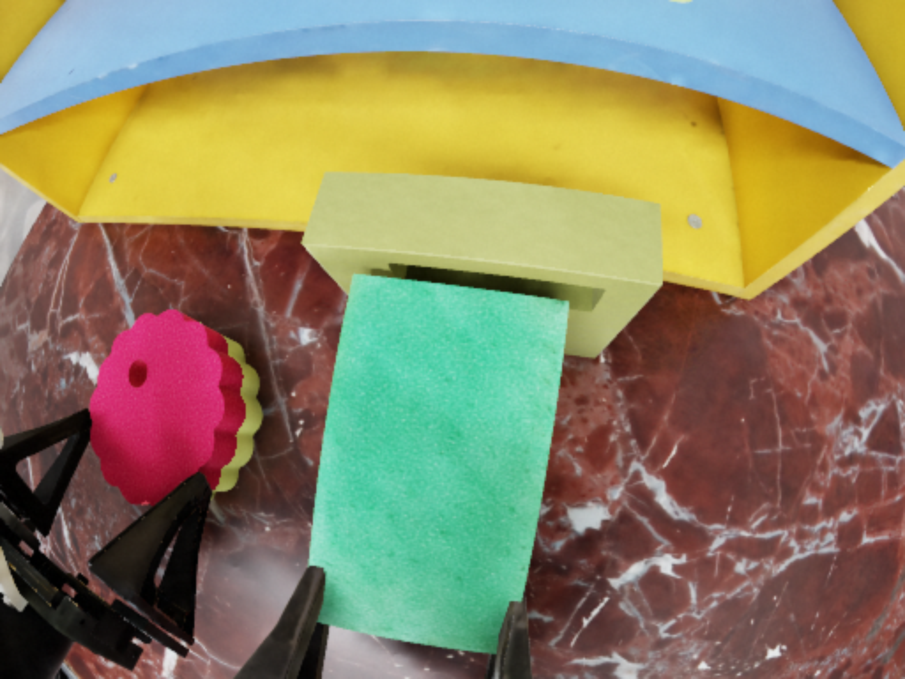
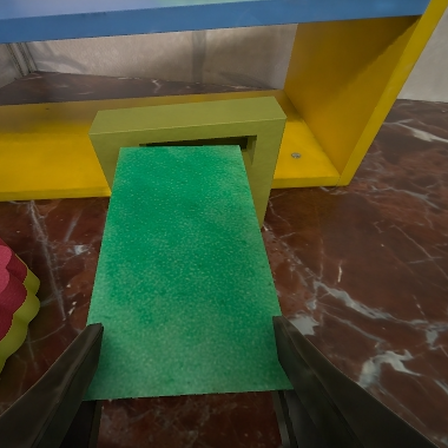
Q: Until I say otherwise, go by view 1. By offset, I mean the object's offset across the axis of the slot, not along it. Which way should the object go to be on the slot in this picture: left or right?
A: right
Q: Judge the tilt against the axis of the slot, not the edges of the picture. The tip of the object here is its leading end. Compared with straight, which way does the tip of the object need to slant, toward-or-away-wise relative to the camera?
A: Away from the camera
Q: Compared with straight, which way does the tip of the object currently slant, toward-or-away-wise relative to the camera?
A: Toward the camera
